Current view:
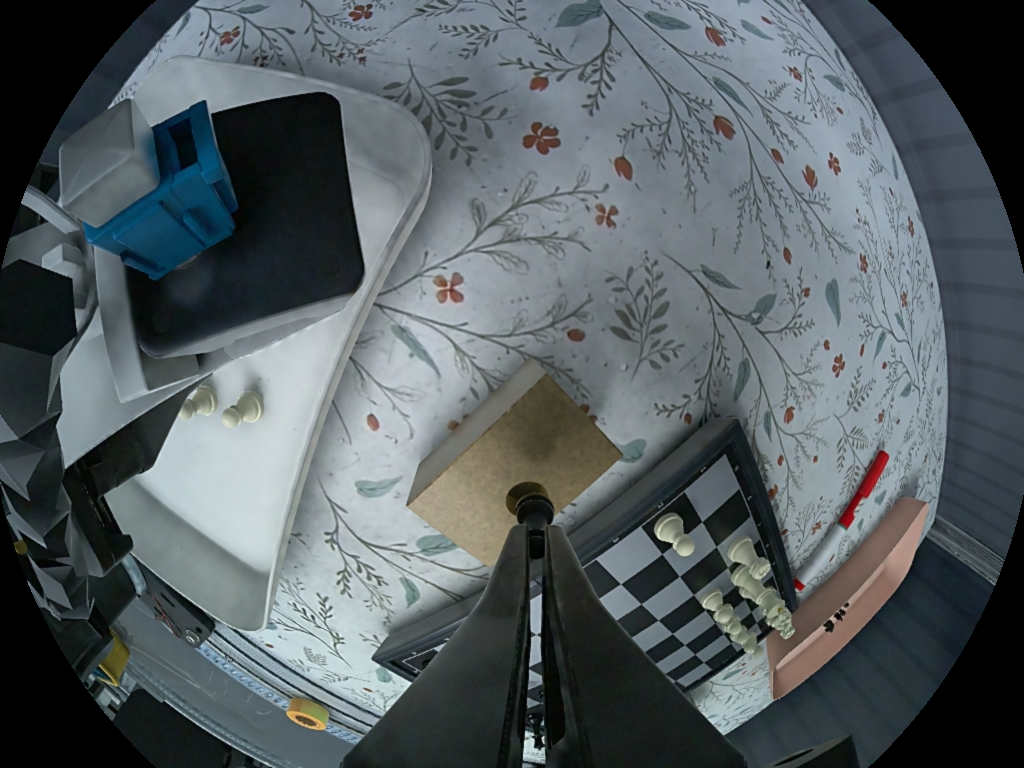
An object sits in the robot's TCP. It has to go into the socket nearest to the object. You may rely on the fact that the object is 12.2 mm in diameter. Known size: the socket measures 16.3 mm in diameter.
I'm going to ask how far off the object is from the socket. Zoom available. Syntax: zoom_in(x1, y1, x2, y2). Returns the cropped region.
zoom_in(430, 390, 610, 570)
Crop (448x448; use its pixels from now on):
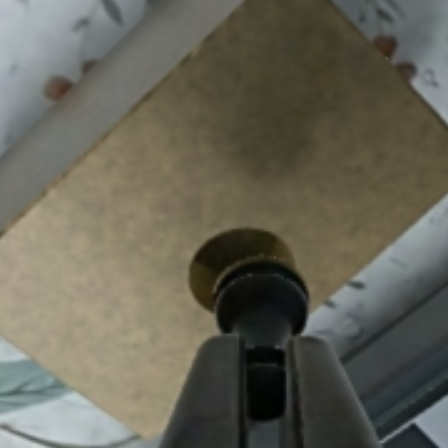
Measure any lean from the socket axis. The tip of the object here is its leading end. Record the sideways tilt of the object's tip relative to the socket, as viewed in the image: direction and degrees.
Right, 7°
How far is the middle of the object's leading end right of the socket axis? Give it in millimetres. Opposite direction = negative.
2
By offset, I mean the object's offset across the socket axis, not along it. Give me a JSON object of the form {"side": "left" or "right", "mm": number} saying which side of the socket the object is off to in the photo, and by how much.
{"side": "right", "mm": 2}
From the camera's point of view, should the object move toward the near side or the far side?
Toward the far side.
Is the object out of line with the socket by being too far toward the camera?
Yes
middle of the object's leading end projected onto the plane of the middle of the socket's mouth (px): (242, 229)
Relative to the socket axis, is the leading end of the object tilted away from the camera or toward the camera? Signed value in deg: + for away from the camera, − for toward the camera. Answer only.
3
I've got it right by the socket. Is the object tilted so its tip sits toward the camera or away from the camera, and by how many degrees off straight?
Tip away from the camera, 3°
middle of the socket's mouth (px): (242, 274)
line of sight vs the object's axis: 32°
